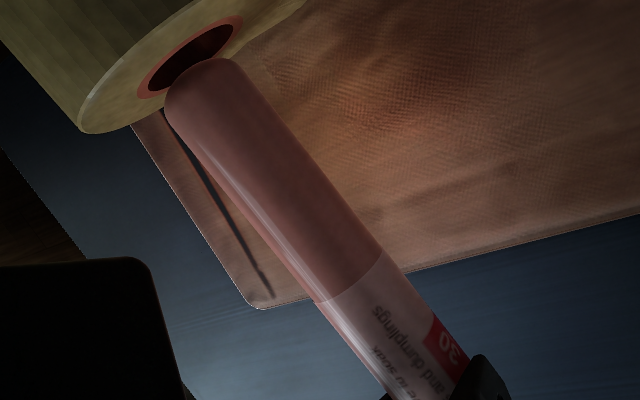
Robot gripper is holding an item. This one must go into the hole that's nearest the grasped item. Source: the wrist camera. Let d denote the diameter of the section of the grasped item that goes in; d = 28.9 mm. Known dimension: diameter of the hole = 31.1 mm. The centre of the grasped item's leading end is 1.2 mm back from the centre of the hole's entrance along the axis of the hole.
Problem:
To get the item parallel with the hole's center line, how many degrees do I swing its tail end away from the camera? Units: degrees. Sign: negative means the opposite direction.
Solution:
4.9
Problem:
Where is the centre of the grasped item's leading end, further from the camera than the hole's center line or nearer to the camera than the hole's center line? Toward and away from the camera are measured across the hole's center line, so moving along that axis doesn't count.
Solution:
Further
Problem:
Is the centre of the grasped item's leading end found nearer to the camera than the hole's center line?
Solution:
No
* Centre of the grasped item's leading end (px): (188, 73)
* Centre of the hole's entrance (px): (191, 58)
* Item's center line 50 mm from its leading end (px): (287, 197)
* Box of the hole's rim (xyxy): [147, 24, 233, 91]
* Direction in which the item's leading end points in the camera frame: [-0.61, -0.78, -0.11]
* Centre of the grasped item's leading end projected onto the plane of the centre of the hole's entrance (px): (186, 70)
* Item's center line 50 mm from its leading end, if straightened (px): (286, 197)
